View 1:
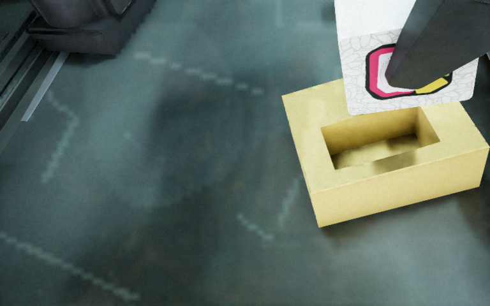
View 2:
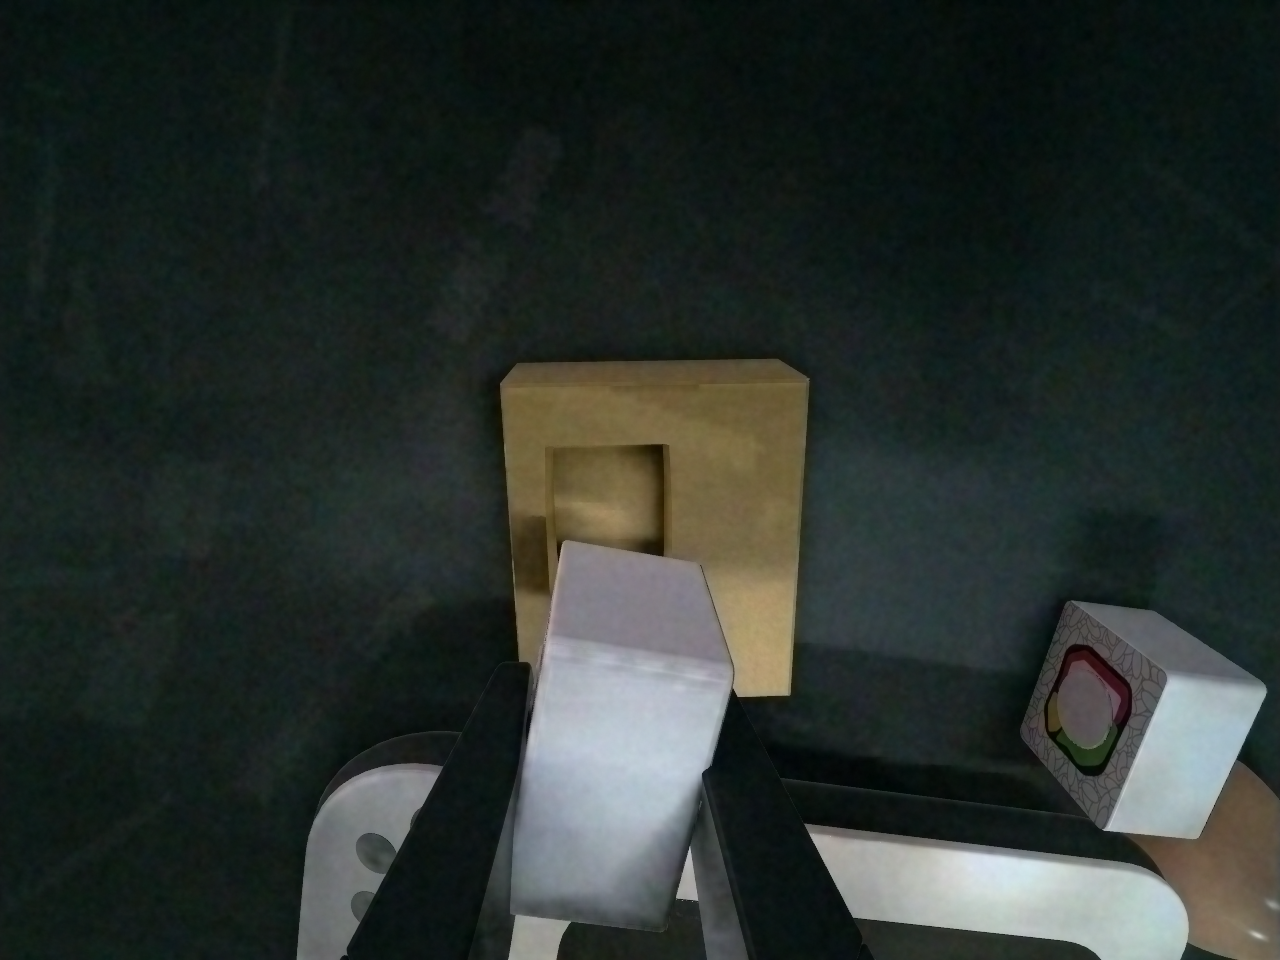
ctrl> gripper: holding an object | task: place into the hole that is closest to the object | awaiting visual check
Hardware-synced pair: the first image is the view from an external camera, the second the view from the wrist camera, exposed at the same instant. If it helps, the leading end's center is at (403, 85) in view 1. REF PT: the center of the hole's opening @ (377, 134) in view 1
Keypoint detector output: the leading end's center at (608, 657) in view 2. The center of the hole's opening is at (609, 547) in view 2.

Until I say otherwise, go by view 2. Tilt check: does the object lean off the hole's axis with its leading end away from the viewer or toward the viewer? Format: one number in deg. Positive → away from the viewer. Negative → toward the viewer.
1

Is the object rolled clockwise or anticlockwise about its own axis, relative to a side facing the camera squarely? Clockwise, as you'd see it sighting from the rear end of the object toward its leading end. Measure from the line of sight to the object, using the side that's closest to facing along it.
clockwise

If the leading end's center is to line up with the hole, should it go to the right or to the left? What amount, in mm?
right, 0.2 mm

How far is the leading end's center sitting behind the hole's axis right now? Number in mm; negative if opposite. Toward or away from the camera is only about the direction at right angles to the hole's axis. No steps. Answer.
9.0

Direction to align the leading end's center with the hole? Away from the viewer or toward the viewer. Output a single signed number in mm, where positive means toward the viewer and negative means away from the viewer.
9.0

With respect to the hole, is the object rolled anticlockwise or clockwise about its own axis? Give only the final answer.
clockwise

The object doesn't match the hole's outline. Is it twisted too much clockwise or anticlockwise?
clockwise

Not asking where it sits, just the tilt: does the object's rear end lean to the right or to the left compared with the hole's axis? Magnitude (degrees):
0°
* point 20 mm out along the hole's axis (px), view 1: (375, 95)
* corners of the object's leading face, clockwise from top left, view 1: (344, 73), (457, 55), (472, 99), (349, 116)
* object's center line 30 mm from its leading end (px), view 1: (403, 6)
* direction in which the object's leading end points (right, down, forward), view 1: [0.27, 0.60, 0.75]
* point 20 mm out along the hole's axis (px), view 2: (610, 599)
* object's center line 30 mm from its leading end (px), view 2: (609, 796)
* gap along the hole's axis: 21.2 mm
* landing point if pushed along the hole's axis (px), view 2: (608, 594)
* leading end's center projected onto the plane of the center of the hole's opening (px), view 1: (402, 128)
